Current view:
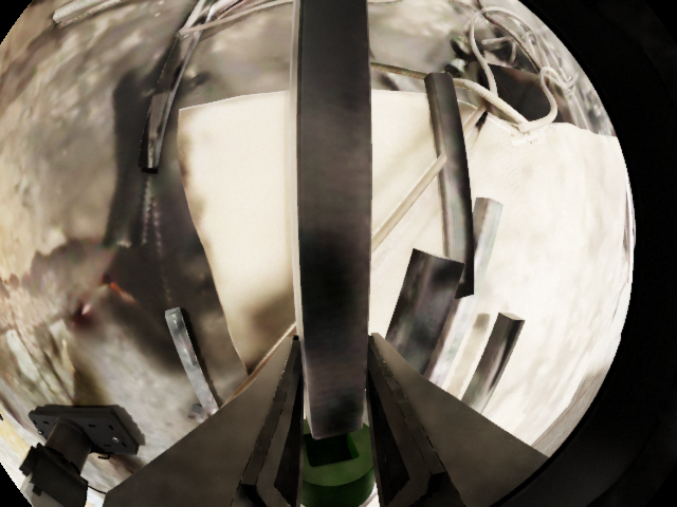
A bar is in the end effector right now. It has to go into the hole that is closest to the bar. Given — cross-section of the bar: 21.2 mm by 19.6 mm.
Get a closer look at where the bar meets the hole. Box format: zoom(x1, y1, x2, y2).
zoom(170, 247, 430, 507)
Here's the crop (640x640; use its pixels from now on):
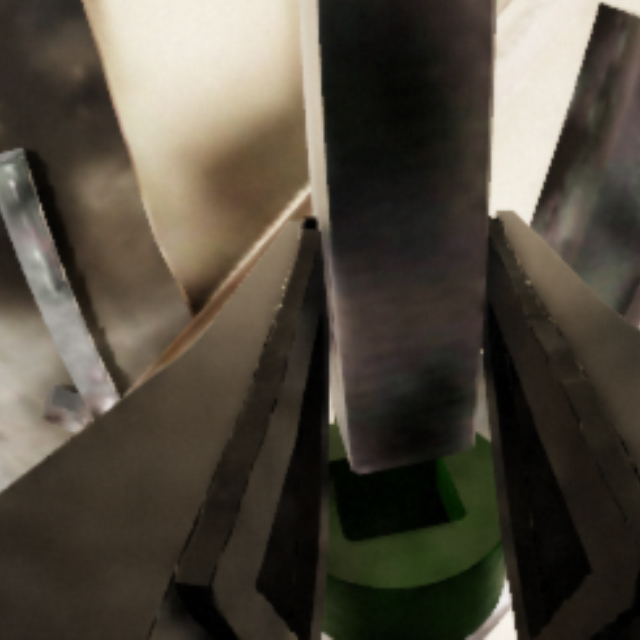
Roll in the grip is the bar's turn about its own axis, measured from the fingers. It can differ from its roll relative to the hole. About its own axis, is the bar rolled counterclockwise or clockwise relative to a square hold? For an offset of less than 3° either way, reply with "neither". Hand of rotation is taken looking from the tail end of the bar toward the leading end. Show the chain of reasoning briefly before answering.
Across its leading end, its midline runs from (341, 434) to (457, 410)
Square in the fingers, that would run from (339, 423) to (460, 420)
So it's rolled about 14° counterclockwise
So: Counterclockwise
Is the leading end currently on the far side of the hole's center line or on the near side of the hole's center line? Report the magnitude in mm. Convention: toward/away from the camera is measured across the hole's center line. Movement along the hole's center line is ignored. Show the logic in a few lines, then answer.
Leading end at (400, 423), hole at (393, 490)
Gap along the axis ≈ 14.5 mm
Pushed straight in, it lands at (402, 471)
Its miss has a component of 18.4 px to the far side
Scale that way ≈ 3.95 px/mm
Offset = 18.4 / 3.95 = 4.7 mm
So: 4.7 mm to the far side
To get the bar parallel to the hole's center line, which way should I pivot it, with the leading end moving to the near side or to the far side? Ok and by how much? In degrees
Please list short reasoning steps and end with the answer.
Leading end at (400, 423)
50 mm back along its center line: (394, 182)
If it were straight, that would be at (391, 179)
The difference has a component of 3.1 px to the near side
At about 3.24 px/mm, that's 3.1 / 3.24 = 1.0 mm
Its tail end leans asin(1.0 / 50) = 1° that way, so its leading end points to the far side
So: 1° to the near side
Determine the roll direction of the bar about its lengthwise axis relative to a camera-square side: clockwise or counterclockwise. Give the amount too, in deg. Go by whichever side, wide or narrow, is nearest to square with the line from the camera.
14° counterclockwise
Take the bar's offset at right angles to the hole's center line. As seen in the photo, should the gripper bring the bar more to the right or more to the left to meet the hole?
It should bring it more to the left.
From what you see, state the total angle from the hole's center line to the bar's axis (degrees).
1
